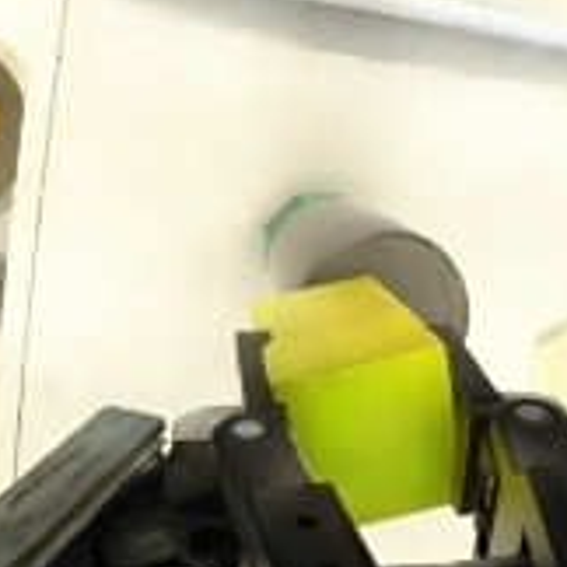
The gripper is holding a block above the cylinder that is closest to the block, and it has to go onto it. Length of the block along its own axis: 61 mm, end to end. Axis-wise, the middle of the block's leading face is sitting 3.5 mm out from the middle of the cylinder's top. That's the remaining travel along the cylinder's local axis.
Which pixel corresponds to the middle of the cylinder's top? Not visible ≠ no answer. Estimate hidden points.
(385, 323)

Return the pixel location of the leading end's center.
(320, 349)

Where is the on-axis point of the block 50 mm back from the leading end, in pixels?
(361, 424)

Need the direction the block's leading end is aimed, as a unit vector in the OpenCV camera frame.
[0.00, -0.16, 0.99]

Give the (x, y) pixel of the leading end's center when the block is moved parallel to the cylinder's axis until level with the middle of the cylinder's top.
(318, 344)

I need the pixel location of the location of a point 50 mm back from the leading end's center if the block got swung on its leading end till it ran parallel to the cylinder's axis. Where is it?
(367, 433)

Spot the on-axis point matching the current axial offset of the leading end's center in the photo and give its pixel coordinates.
(389, 328)

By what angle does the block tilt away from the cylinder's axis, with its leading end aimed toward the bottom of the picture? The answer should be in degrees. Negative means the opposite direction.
2.1

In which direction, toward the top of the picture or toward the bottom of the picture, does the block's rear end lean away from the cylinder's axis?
up

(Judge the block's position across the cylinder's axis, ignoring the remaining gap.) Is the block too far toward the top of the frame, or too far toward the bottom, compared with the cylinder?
Too far toward the bottom

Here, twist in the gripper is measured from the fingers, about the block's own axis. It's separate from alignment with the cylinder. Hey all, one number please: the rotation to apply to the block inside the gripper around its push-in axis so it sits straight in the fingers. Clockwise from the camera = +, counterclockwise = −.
10.6°

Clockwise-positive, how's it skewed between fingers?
-10.6°

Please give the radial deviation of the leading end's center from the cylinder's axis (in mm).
16.8 mm
